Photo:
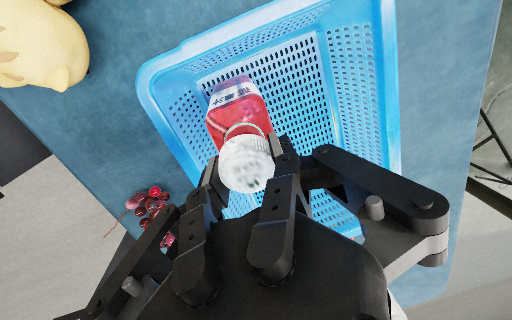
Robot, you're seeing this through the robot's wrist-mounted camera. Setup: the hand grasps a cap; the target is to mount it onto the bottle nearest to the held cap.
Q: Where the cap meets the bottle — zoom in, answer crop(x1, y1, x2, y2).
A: crop(190, 100, 290, 200)
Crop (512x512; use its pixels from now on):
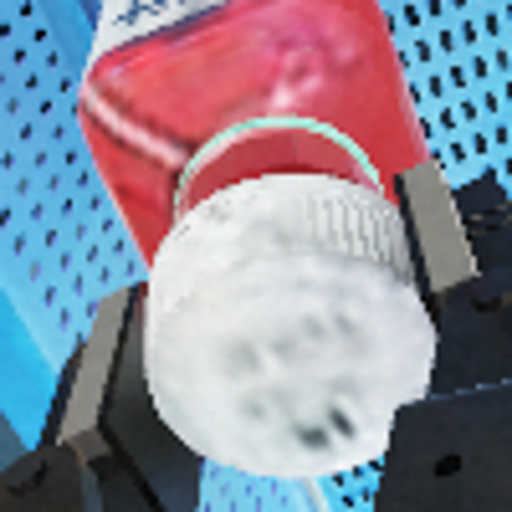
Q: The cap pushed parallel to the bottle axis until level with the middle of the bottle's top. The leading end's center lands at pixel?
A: (285, 256)
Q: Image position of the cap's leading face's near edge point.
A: (270, 176)
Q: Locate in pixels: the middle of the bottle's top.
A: (288, 268)
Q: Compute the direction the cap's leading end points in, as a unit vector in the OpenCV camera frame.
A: [-0.09, -0.61, 0.79]
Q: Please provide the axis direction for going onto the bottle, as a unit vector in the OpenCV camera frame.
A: [-0.12, -0.48, 0.87]
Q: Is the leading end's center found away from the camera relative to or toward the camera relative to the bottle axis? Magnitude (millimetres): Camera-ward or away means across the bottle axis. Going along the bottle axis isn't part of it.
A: toward, 2.1 mm
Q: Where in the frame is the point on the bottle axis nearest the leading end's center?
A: (296, 310)
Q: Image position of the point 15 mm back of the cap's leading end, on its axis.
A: (299, 367)
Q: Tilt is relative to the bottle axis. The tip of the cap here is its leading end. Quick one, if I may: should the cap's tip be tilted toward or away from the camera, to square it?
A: Away
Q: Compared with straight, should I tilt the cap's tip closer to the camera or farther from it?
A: Farther from the camera.
